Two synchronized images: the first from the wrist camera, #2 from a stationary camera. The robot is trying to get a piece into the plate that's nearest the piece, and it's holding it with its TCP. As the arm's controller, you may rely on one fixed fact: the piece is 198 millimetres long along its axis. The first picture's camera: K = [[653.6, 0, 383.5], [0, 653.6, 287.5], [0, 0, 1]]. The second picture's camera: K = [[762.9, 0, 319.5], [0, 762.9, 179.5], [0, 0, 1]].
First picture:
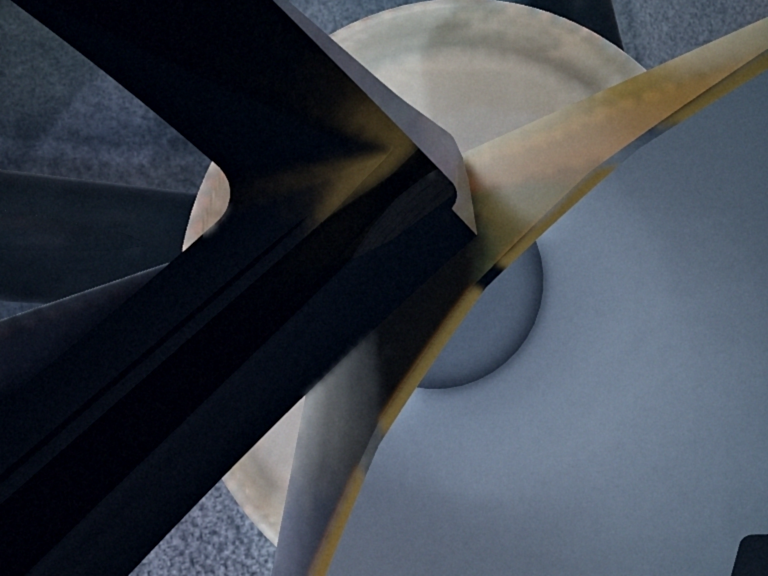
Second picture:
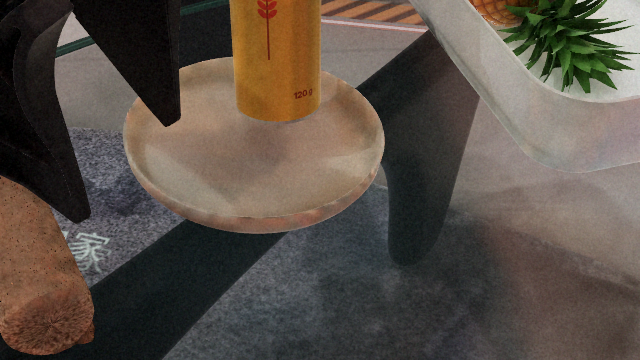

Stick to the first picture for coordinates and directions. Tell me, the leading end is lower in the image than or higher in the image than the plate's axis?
Higher

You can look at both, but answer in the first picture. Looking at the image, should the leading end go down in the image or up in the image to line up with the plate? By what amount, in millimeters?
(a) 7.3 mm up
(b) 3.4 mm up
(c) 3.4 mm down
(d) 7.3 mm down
d

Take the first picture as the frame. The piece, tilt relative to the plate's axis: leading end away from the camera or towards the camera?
Away

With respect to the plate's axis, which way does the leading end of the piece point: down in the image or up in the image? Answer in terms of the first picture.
Up

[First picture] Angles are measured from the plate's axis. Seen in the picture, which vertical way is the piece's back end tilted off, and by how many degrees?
Down, 7°

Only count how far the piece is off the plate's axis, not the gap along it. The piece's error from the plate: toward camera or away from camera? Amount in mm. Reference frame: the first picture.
Toward camera, 20.6 mm.

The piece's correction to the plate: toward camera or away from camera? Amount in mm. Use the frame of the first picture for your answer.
Away from camera, 20.6 mm.
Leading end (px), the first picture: [437, 284]
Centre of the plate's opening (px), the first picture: [486, 309]
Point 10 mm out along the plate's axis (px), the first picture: [497, 309]
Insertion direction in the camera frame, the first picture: [-0.18, 0.00, 0.98]
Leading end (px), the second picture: [278, 104]
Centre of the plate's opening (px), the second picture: [254, 127]
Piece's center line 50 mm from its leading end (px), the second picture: [276, 43]
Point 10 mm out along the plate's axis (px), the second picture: [254, 117]
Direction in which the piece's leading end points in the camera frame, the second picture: [0.00, 0.83, 0.55]
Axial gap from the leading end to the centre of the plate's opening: 14.2 mm
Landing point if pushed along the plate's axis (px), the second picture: [278, 118]
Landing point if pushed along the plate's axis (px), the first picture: [426, 284]
